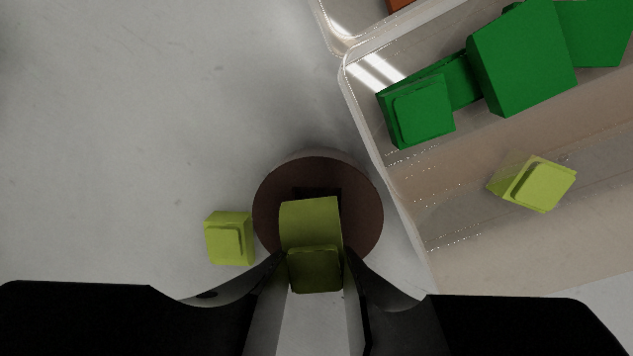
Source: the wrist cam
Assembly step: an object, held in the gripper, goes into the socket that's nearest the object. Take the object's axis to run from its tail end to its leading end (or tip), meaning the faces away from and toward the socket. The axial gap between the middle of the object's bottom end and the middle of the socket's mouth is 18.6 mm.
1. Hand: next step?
Twist the object 9° clockwise, as seen from its tail end. Move the object 0.8 mm away from the camera. Then push it straight in.
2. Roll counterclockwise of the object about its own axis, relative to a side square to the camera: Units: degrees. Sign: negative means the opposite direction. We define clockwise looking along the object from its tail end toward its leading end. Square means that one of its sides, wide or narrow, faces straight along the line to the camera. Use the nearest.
14
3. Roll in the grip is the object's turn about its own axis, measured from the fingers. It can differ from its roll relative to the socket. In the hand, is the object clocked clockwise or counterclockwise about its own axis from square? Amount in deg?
counterclockwise, 8°
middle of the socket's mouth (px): [316, 220]
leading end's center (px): [315, 234]
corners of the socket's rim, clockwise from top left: [291, 186], [342, 187], [339, 252], [293, 249]
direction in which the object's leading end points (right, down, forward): [0.05, -0.31, 0.95]
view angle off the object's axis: 32°
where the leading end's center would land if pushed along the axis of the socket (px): [317, 219]
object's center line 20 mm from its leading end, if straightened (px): [312, 256]
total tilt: 2°
